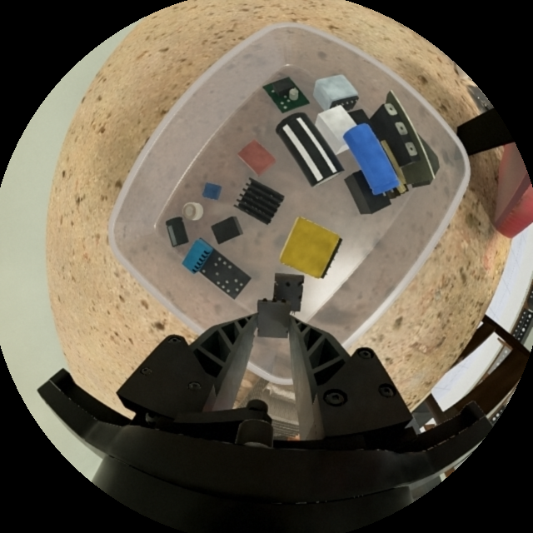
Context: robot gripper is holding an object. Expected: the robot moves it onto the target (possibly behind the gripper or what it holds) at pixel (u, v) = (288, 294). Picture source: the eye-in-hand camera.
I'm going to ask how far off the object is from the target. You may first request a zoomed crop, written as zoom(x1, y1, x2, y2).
zoom(230, 260, 340, 370)
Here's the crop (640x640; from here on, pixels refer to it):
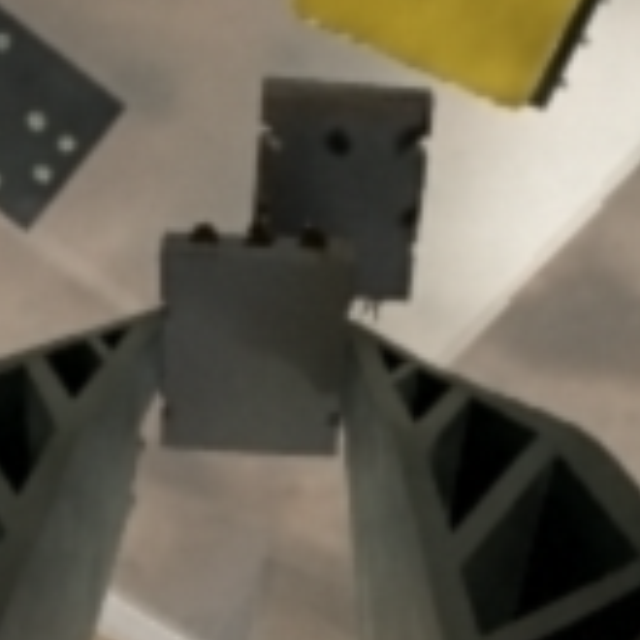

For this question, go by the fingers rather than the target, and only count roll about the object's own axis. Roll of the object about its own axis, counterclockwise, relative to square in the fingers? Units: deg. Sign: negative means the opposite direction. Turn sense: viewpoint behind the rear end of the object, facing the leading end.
1

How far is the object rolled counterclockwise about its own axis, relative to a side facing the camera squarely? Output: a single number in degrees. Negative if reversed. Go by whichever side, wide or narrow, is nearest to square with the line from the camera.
2

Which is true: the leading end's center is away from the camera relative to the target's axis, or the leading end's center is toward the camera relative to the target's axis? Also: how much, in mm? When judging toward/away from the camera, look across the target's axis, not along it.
Away, 11.4 mm

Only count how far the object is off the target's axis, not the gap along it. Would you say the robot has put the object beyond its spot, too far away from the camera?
Yes

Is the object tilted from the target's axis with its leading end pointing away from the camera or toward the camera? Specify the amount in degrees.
Toward, 5 degrees

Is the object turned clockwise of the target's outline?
No.

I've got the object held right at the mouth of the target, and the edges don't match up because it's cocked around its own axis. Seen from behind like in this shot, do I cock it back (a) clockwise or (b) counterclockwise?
a

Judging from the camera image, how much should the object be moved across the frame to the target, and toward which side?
8.1 mm toward the right

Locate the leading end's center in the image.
[255, 336]

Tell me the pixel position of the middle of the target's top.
[338, 199]

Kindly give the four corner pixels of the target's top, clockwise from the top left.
[260, 85], [436, 99], [410, 305], [245, 291]

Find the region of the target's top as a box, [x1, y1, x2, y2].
[245, 85, 436, 305]

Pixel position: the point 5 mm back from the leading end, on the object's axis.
[252, 363]

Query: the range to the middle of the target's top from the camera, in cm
12.9 cm

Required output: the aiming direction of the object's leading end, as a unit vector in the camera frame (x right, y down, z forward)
[0.09, -0.32, 0.94]

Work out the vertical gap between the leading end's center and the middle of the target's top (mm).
13.1 mm

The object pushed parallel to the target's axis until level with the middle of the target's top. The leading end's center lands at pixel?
[262, 283]
